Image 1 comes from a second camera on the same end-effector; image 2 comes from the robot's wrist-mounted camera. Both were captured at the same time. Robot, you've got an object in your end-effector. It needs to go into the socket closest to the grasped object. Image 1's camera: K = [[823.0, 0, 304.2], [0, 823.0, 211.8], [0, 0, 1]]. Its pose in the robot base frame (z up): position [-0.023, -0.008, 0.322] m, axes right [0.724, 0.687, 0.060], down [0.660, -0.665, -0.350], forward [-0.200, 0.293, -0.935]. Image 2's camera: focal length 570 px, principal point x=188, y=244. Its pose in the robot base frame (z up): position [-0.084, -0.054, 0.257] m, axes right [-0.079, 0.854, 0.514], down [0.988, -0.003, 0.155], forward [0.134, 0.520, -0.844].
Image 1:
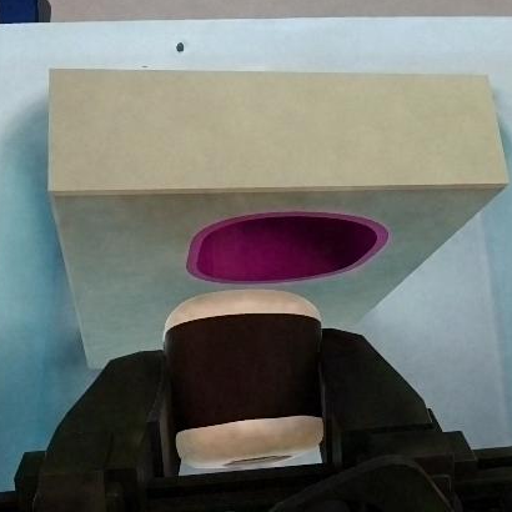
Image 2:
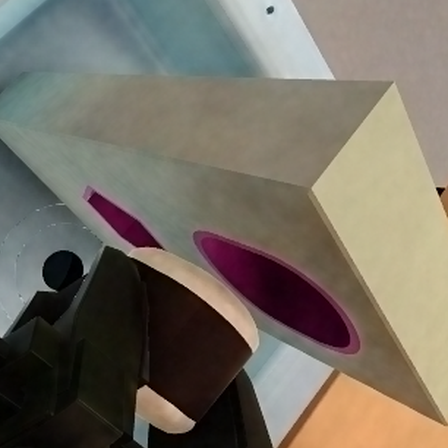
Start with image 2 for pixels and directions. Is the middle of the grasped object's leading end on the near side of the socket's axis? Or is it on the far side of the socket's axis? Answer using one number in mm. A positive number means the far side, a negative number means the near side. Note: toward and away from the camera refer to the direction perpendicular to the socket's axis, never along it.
1.2
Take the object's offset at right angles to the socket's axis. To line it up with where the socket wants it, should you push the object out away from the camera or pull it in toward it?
Pull in
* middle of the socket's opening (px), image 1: x=283, y=251
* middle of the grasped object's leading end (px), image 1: x=236, y=304
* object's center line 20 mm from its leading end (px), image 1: x=243, y=395
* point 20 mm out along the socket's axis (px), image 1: x=292, y=343
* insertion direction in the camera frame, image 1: [-0.10, -0.93, 0.34]
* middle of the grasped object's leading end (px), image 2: x=205, y=283
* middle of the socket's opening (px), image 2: x=274, y=293
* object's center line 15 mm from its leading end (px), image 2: x=167, y=332
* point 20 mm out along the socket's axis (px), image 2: x=224, y=359
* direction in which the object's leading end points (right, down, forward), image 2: [0.61, -0.76, 0.23]
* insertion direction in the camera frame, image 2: [0.62, -0.75, 0.24]
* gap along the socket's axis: 8.3 mm
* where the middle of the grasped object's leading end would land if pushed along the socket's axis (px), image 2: x=226, y=257
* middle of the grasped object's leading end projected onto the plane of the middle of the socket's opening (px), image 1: x=233, y=268
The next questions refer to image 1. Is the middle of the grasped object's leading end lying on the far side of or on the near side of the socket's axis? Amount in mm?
9.3 mm to the far side
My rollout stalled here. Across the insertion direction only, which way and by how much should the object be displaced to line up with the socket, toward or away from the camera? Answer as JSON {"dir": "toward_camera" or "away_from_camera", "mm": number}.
{"dir": "toward_camera", "mm": 9.3}
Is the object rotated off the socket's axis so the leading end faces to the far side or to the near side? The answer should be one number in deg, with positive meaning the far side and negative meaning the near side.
0
